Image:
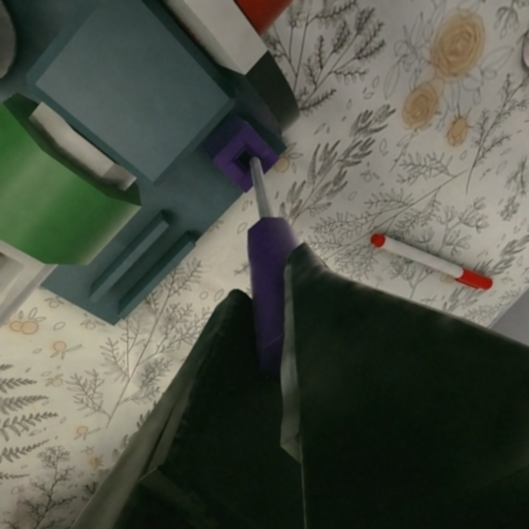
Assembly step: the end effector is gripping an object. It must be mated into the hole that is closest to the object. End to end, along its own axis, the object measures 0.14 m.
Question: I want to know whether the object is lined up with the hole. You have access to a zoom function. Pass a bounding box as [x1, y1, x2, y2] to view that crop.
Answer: [210, 110, 310, 210]
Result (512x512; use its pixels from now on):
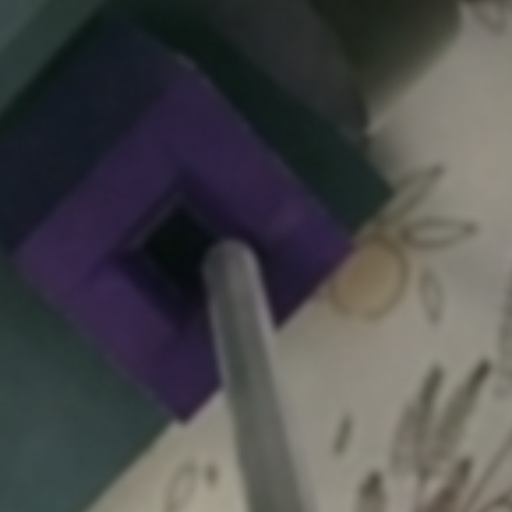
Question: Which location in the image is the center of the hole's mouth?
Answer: x=187, y=254
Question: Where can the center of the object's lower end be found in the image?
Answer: x=228, y=259
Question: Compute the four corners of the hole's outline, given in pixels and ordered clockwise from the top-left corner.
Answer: x=189, y=173, x=263, y=251, x=186, y=331, x=110, y=256
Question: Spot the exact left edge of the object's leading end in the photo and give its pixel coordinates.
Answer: x=204, y=259
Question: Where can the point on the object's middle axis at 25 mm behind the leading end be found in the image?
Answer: x=246, y=343
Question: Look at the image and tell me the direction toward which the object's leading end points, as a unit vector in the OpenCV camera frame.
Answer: [-0.09, -0.53, 0.84]
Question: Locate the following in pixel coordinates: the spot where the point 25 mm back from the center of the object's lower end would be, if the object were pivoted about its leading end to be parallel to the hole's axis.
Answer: x=297, y=326
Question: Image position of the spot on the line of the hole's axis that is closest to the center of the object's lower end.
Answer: x=192, y=258
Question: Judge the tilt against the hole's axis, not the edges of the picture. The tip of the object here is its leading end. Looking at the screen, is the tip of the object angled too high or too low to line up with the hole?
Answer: Too high
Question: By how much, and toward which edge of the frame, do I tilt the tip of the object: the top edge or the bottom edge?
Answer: 3° toward the bottom edge
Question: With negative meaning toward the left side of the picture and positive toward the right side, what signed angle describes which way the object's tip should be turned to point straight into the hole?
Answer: -11°
